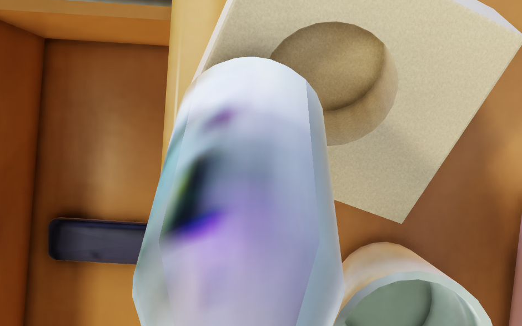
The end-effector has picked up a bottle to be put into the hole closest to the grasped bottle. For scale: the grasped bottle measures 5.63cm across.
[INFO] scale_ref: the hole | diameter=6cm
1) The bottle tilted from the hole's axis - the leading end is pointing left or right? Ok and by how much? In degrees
right, 1°
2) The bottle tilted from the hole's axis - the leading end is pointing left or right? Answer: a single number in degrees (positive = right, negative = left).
1
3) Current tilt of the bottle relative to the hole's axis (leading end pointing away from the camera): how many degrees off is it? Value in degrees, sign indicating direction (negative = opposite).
-5
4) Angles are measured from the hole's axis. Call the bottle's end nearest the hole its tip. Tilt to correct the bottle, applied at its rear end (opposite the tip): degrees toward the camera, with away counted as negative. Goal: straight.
5°
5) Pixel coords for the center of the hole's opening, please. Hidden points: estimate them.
(330, 87)
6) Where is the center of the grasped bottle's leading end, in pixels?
(252, 112)
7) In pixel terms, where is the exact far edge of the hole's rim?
(333, 146)
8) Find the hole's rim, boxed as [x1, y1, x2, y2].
[261, 21, 397, 146]
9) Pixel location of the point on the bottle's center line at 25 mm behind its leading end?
(250, 148)
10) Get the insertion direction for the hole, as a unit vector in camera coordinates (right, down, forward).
[-0.10, -0.46, 0.88]
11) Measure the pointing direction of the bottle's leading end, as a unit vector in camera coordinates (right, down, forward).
[-0.09, -0.54, 0.84]
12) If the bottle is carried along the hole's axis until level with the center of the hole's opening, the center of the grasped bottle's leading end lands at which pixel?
(253, 91)
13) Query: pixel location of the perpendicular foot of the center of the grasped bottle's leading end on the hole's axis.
(335, 107)
